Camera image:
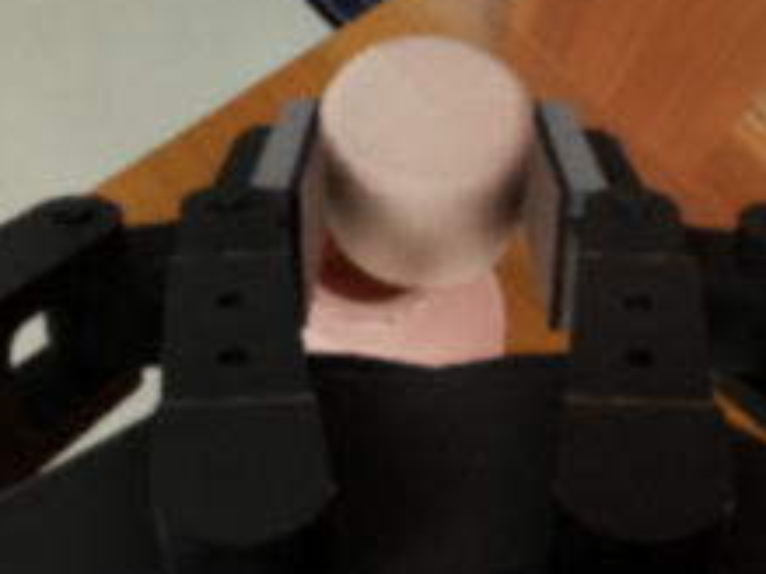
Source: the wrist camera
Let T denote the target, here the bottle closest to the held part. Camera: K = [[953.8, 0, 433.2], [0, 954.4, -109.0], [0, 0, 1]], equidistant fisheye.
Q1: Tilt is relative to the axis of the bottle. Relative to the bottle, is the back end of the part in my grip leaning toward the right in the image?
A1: No

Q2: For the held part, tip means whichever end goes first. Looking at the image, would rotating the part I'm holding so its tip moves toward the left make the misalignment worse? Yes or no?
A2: No

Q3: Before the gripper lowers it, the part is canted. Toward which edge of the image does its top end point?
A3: Left

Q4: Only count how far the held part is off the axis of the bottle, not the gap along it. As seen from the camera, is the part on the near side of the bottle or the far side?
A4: far

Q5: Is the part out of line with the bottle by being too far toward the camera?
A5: No

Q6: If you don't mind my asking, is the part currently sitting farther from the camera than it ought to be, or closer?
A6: farther

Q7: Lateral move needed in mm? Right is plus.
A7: -8.2 mm

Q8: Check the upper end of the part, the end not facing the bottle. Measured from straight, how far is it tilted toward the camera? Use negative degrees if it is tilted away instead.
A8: -8°
